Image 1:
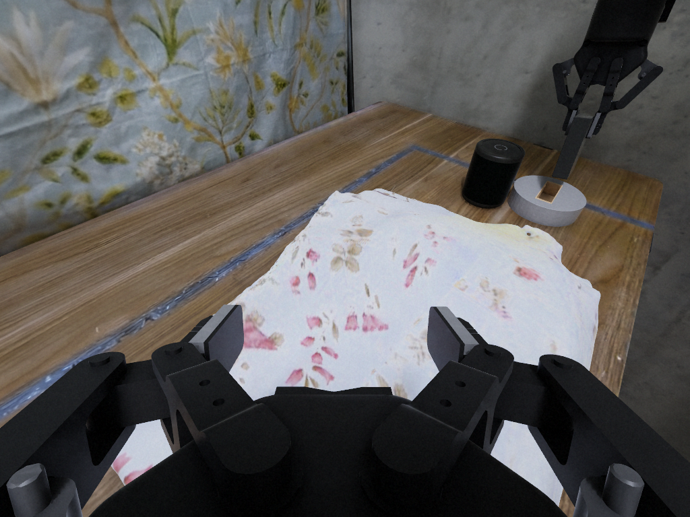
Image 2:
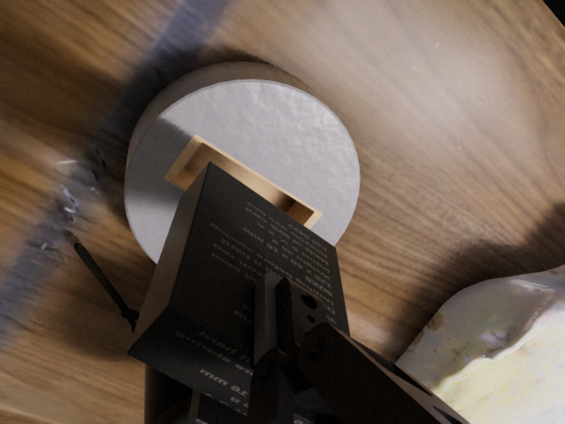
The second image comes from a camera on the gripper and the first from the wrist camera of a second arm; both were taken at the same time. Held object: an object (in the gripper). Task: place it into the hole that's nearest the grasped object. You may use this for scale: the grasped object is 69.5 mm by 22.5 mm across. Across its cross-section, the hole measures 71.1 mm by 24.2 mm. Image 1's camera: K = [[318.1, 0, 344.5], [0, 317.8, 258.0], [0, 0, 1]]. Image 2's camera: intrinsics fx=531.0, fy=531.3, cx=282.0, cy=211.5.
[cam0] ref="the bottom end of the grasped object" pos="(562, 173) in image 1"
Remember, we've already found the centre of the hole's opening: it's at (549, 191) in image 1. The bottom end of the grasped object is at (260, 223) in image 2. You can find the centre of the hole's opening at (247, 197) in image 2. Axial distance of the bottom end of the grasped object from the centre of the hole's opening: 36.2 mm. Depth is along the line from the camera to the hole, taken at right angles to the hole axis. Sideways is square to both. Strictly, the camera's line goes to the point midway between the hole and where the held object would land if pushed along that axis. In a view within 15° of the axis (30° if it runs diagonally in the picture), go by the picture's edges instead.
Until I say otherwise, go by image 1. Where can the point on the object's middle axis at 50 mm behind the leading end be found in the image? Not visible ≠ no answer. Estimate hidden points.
(574, 143)
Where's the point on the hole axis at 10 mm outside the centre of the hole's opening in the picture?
(551, 186)
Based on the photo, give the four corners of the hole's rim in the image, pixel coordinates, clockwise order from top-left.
(547, 181), (561, 186), (551, 202), (536, 197)
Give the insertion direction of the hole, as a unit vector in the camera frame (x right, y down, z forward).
[-0.02, 0.72, 0.69]
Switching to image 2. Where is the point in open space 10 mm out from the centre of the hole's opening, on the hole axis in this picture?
(250, 206)
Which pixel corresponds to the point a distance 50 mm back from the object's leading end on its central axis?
(255, 295)
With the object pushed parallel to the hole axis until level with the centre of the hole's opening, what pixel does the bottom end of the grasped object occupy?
(248, 186)
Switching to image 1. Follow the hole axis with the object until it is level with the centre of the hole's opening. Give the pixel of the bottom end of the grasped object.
(552, 191)
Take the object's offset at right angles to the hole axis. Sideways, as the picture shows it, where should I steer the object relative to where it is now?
Further left
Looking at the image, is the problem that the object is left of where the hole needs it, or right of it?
It's right of it.
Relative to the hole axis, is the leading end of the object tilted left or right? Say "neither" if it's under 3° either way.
right
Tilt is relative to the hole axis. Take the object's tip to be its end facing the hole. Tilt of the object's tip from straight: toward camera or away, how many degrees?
Toward, 9.5°
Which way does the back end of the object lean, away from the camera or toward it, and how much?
Away from the camera, 9.5 degrees.
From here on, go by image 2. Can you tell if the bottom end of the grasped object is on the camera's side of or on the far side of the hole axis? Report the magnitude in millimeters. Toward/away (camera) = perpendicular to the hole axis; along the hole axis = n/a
camera's side, 6 mm
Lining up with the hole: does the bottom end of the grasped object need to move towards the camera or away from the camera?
away
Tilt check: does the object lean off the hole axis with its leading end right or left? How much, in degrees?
right, 11.3°
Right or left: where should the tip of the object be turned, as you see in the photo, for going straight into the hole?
left
